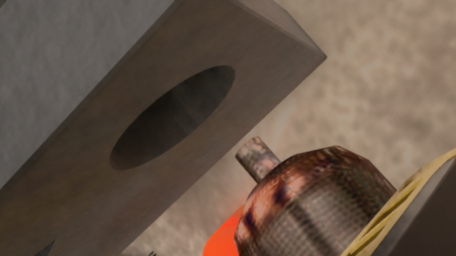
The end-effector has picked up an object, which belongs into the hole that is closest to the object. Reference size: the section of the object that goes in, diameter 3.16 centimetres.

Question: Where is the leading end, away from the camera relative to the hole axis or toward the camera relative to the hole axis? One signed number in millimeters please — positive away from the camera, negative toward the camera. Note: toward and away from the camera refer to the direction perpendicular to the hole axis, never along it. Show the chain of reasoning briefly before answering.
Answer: Leading end at [247, 147], hole at [175, 119]
Gap along the axis ≈ 14.8 mm
Pushed straight in, it lands at [203, 96]
Its miss has a component of 0.1 px toward the camera
Scale that way ≈ 1.37 px/mm
Offset = 0.1 / 1.37 = 0.1 mm
Answer: -0.1
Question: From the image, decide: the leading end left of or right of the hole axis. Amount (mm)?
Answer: right, 8.0 mm
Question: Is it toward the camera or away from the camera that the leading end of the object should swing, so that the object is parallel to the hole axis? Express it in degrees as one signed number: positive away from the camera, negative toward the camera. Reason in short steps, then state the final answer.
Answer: If it were straight, the object would be seen about 80° from end-on
It's seen about 74° from end-on
Its back end leans 80 - 74 = 6° toward the camera, so its leading end points away from the camera
Answer: -6
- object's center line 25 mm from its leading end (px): [323, 235]
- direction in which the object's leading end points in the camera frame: [-0.64, -0.74, 0.20]
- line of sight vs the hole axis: 73°
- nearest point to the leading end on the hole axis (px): [218, 171]
